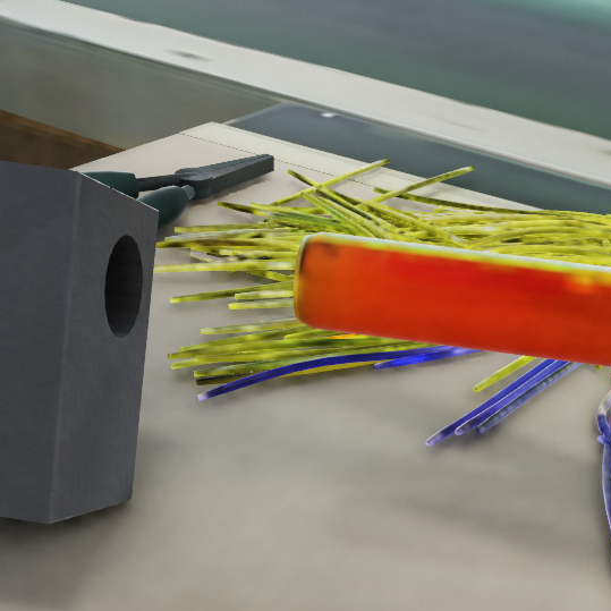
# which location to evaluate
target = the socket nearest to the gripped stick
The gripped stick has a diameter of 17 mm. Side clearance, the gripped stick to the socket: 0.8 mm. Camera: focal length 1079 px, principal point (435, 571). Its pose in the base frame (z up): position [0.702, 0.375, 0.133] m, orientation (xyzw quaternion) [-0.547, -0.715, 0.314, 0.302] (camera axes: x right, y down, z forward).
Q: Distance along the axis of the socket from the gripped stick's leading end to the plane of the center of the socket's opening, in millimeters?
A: 33 mm
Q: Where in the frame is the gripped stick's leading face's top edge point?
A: (307, 232)
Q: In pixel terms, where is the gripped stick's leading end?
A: (303, 278)
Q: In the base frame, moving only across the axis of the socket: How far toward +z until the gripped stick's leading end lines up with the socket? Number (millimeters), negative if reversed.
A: -5
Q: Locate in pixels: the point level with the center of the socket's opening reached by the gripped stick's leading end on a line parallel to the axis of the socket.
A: (127, 253)
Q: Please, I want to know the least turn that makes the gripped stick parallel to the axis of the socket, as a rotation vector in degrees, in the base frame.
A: [-1, 0, 0]
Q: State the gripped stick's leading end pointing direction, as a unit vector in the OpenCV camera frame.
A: [-0.99, -0.14, 0.07]
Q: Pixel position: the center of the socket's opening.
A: (124, 287)
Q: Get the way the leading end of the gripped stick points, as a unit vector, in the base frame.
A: [0.08, -1.00, -0.02]
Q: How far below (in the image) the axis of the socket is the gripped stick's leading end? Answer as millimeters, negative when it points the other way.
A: -6
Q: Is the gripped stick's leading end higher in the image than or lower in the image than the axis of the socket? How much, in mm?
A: higher, 6 mm
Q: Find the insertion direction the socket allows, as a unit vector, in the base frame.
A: [0.08, -1.00, 0.00]
